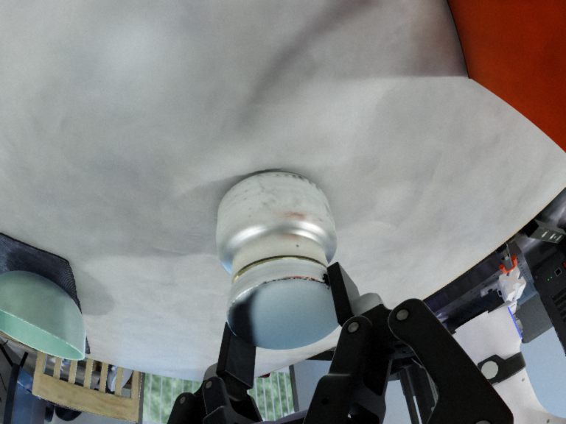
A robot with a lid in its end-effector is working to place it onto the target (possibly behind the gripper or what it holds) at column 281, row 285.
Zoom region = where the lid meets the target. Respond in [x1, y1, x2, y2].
[170, 220, 340, 390]
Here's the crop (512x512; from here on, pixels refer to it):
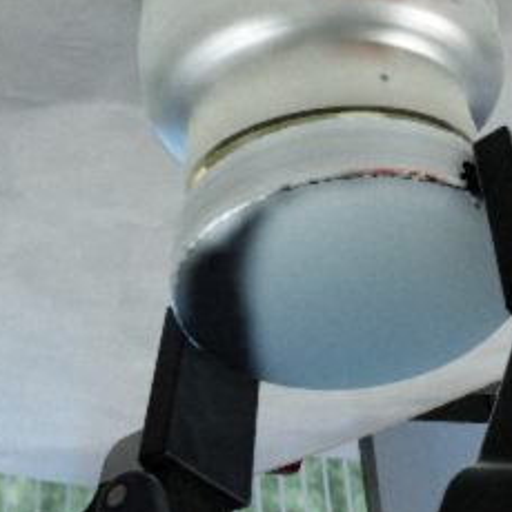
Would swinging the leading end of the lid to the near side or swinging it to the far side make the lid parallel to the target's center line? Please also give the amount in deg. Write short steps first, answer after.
If it were straight, the lid would be seen about 64° from end-on
It's seen about 49° from end-on
Its rear end leans 64 - 49 = 15° to the near side, so its leading end points to the far side
Answer: 15° to the near side
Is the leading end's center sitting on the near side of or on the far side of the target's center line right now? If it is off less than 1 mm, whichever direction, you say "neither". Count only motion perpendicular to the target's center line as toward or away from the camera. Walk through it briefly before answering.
Leading end at (346, 246), target at (336, 196)
Gap along the axis ≈ 12.7 mm
Pushed straight on, it lands at (339, 187)
Its miss has a component of 8.4 px to the near side
Scale that way ≈ 2.53 px/mm
Offset = 8.4 / 2.53 = 3.3 mm
Answer: Near side
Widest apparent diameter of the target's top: 299 px
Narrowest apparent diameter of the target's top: 149 px
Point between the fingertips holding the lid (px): (359, 250)
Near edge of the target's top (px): (326, 110)
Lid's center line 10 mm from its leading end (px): (352, 287)
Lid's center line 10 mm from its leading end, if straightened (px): (352, 294)
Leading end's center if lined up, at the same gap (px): (343, 254)
